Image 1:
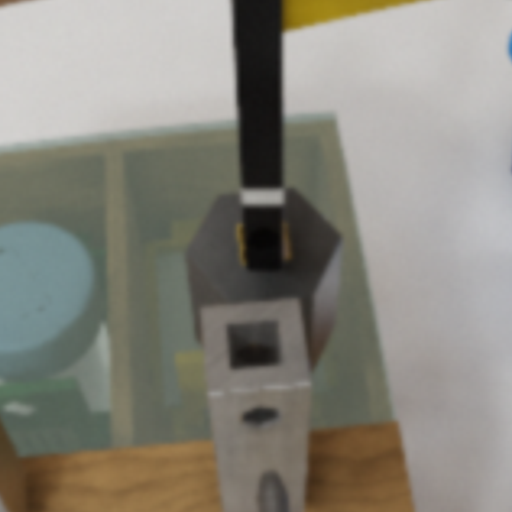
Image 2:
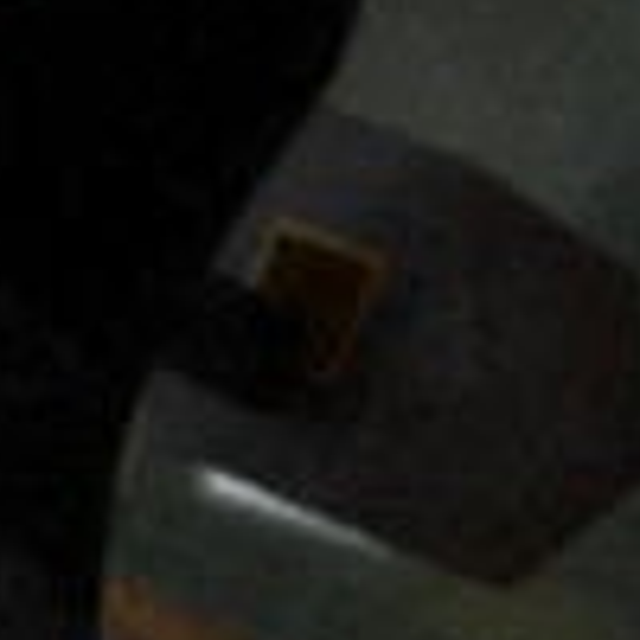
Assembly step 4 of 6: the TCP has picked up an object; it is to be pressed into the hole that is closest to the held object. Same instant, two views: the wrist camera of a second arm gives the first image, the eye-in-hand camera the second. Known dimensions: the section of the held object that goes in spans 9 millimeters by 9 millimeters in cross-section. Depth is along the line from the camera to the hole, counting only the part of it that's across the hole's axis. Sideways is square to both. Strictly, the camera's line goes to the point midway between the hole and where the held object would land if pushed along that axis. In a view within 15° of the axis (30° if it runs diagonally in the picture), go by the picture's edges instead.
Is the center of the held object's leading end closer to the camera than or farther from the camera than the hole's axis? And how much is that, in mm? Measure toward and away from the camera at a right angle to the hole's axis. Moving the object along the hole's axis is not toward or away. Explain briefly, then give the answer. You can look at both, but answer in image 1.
Image 1: leading end at (264, 259), hole at (264, 242)
Image 2: leading end at (268, 358), hole at (304, 301)
Let g be the gap along the axis, d the offset away from image 1's camera, and s the offset to the right in image 1
s ≈ 0.0 mm
In image 1 it looks -4.3 mm out along the axis: 0.6 g + 0.8 d = -4.3
In image 2 it looks 5.9 mm across the axis (down is positive): -1.0 d + 0.01 s = 5.9
Solving: g = 0.7 mm, d = -5.9 mm
Answer: closer, 5.9 mm

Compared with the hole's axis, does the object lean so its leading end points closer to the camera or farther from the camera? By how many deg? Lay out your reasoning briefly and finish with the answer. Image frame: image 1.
If it were straight, the object would be seen about 36° from end-on
It's seen about 37° from end-on
Its back end leans 37 - 36 = 1° farther from the camera, so its leading end points closer to the camera
Answer: closer, 1°
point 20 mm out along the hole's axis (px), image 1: (262, 189)
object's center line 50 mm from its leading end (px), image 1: (260, 111)
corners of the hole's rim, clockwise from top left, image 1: (239, 226), (283, 222), (289, 258), (244, 262)
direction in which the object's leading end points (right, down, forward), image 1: [0.05, 0.50, 0.86]
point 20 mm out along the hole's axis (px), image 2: (193, 242)
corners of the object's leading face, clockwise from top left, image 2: (258, 300), (325, 339), (279, 418), (213, 378)
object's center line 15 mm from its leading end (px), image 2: (185, 316)
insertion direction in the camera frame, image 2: [0.56, 0.25, 0.79]
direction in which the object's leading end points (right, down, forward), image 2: [0.55, 0.26, 0.79]
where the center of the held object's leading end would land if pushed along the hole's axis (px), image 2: (273, 361)
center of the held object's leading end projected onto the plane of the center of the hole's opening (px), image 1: (264, 261)

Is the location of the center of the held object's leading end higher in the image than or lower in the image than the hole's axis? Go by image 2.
lower

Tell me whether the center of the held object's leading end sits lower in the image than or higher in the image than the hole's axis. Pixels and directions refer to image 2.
lower
